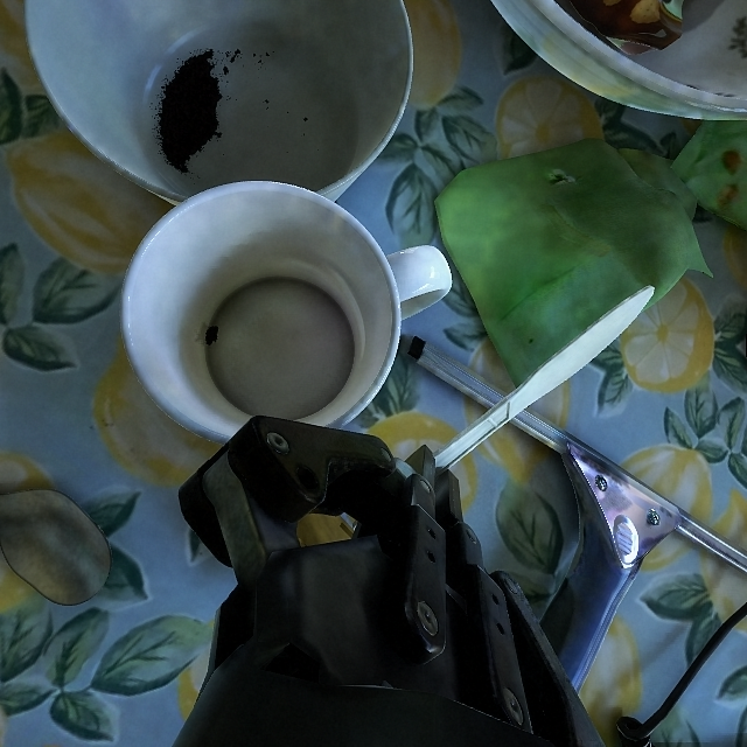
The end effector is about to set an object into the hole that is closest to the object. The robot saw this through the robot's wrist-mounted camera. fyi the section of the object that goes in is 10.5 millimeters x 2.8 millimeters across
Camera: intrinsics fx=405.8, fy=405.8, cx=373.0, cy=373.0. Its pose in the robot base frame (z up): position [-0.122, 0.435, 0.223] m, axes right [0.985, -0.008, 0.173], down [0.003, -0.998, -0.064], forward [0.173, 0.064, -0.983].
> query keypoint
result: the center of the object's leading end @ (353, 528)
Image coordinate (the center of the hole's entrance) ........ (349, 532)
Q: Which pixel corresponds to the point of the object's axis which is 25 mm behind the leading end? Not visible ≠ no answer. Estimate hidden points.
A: (393, 498)
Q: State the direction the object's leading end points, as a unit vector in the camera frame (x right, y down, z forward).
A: [-0.72, 0.64, 0.25]
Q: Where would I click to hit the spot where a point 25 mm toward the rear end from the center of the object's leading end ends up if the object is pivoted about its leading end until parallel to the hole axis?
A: (393, 497)
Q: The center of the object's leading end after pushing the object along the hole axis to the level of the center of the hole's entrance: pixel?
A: (350, 531)
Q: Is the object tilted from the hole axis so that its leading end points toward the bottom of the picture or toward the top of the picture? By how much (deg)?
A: 0°
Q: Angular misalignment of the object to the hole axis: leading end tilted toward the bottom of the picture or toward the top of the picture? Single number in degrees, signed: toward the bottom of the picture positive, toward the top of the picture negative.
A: 0
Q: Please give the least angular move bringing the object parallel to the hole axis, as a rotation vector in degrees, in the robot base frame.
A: [0, 0, 0]
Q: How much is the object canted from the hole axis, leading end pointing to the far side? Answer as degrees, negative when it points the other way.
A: 0
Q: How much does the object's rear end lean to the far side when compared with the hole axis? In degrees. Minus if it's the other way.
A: 0
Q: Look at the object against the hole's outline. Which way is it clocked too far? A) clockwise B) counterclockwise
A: B
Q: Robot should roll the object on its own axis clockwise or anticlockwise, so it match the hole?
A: clockwise
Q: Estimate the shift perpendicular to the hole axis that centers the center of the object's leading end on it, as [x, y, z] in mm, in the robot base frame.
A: [-0.9, -0.2, 1.6]
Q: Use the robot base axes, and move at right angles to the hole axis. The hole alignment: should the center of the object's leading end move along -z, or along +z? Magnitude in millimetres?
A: 2 mm +z
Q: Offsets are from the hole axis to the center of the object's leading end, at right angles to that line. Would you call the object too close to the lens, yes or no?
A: No
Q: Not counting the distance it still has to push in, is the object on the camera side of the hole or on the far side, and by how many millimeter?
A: On the far side, 2 mm.
